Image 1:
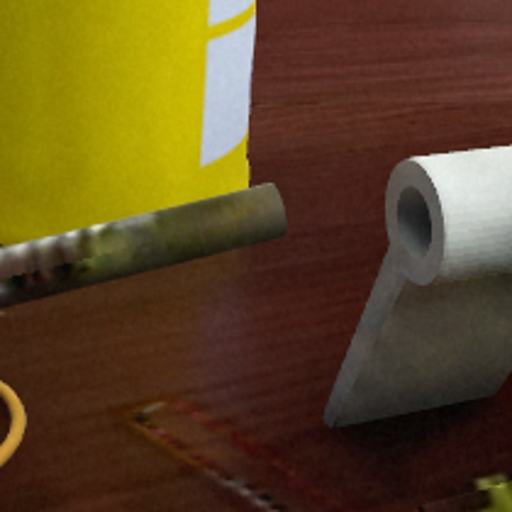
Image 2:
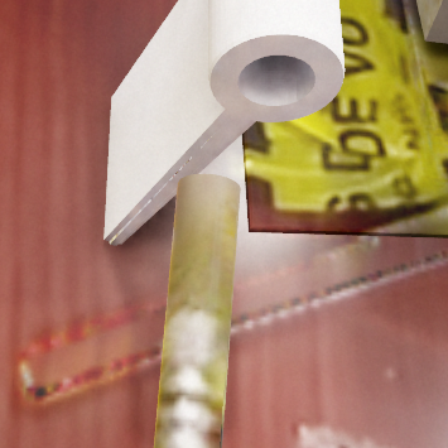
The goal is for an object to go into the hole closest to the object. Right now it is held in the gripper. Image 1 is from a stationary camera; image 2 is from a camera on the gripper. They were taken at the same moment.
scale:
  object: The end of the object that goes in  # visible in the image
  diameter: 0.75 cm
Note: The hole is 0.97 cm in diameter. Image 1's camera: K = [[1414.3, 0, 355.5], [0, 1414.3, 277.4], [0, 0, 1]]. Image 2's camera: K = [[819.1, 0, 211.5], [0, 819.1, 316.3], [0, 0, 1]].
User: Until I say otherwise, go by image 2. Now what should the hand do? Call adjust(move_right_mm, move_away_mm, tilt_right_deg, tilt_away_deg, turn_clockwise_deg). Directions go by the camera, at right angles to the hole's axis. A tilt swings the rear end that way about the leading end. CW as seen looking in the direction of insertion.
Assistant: adjust(8.4, 1.2, 5, -9, 0)
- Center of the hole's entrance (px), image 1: (413, 222)
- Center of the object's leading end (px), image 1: (277, 210)
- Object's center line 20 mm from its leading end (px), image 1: (130, 247)
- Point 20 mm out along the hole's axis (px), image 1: (273, 242)
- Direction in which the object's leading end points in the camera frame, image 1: [0.92, -0.25, 0.29]
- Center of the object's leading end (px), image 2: (209, 186)
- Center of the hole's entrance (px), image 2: (276, 81)
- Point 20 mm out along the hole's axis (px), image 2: (282, 221)
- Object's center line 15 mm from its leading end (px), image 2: (199, 311)
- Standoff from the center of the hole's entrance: 15.8 mm
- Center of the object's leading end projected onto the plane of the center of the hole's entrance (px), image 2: (208, 77)
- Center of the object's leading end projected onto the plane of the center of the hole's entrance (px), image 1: (385, 195)
